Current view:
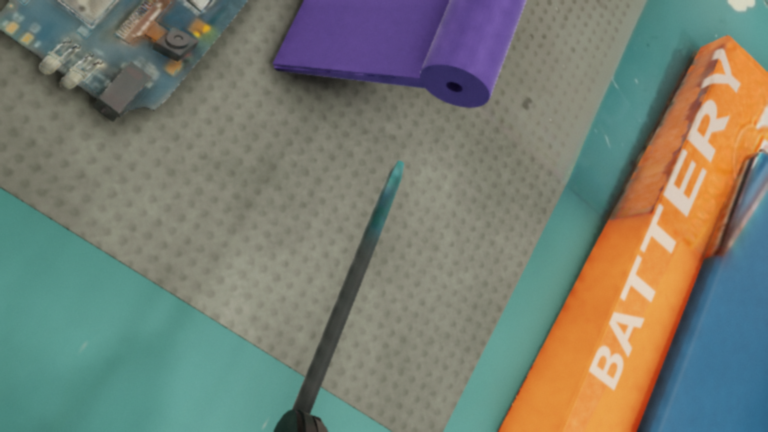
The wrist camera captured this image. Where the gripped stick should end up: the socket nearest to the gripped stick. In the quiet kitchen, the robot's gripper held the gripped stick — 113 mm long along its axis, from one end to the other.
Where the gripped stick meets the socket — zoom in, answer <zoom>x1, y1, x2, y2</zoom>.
<zoom>210, 20, 510, 320</zoom>
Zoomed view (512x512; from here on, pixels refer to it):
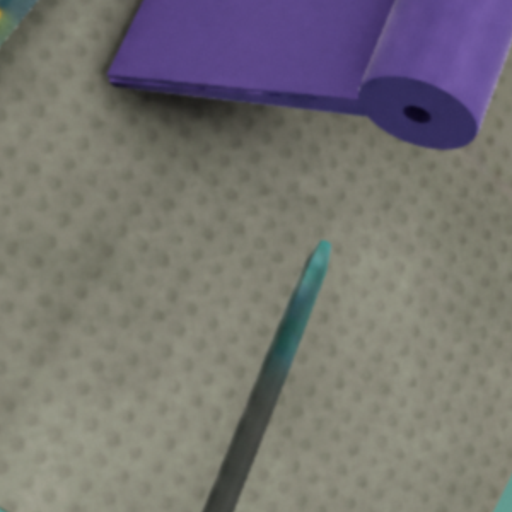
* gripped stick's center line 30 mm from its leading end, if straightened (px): (246, 437)
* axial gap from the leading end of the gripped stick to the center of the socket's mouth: 26.8 mm
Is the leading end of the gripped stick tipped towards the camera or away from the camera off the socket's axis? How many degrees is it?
away, 6°
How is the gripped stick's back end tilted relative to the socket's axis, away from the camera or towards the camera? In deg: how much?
towards, 6°
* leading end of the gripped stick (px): (324, 243)
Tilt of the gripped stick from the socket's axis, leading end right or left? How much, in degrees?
0°
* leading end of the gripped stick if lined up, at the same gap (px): (356, 267)
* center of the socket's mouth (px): (417, 114)
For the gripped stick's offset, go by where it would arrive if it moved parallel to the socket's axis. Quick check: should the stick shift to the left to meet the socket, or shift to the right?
It should shift to the right.
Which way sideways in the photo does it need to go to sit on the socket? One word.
right
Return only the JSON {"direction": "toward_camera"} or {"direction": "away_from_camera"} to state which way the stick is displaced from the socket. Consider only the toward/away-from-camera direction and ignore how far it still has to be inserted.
{"direction": "toward_camera"}
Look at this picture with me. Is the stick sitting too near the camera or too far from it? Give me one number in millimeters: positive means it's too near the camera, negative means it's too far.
+4.3 mm
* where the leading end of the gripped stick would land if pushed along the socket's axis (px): (388, 87)
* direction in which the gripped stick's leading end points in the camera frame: [0.34, -0.86, 0.38]
